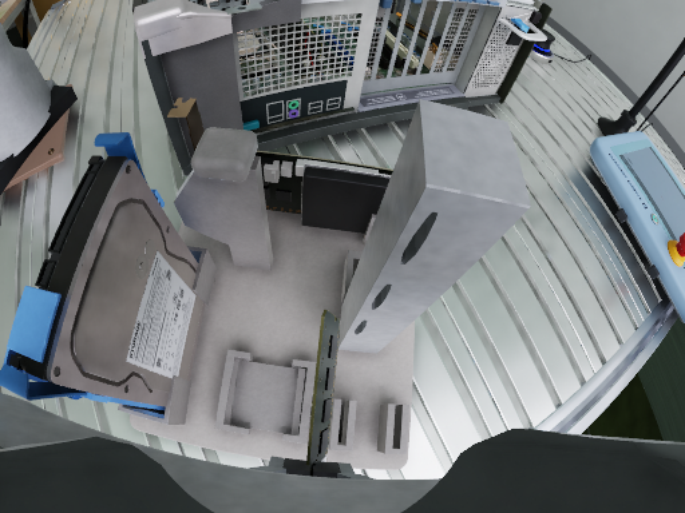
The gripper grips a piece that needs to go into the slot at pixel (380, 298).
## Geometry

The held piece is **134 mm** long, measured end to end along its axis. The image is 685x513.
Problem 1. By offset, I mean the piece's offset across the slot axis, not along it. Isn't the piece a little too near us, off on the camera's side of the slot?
Yes

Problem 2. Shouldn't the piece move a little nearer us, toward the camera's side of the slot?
No

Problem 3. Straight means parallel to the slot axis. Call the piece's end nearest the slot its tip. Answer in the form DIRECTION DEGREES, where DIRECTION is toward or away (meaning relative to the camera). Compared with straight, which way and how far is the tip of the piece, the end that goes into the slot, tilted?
toward 9.3

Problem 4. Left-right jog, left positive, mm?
-20 mm

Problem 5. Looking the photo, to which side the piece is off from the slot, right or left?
Left
